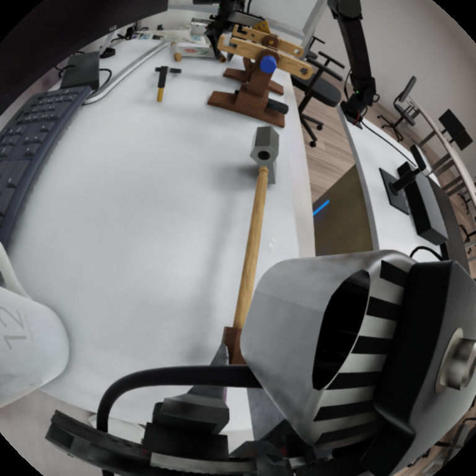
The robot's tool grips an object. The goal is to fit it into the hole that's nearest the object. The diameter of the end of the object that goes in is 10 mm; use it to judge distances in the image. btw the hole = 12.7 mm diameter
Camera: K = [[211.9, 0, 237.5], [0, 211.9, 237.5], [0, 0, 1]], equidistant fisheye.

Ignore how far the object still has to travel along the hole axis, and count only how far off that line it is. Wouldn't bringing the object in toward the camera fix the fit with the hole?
Yes
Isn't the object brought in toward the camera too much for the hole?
No
